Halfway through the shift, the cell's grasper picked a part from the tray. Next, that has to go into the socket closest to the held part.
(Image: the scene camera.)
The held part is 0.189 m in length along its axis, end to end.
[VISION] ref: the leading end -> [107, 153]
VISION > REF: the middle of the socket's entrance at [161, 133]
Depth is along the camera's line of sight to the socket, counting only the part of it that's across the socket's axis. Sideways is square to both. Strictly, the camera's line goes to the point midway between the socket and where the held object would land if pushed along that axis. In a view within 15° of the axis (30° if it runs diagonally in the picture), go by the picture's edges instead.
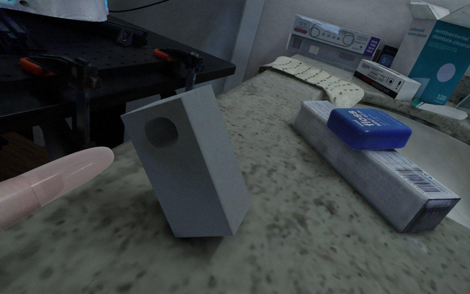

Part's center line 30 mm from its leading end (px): [14, 198]
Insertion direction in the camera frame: [0.35, -0.38, 0.86]
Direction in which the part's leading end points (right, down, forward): [0.35, -0.34, 0.87]
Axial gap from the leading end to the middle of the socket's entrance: 18.2 mm
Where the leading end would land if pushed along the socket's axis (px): [141, 135]

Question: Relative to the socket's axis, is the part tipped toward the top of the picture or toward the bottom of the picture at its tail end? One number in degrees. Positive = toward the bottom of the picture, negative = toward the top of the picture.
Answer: -2

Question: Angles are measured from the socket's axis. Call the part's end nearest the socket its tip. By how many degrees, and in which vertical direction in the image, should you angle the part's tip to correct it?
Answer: 2° up

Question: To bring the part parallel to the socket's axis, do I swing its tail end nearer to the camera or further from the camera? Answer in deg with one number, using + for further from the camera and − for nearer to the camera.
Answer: 1

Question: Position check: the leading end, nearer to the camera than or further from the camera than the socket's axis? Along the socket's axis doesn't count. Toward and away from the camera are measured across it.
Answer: Further
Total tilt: 3 degrees
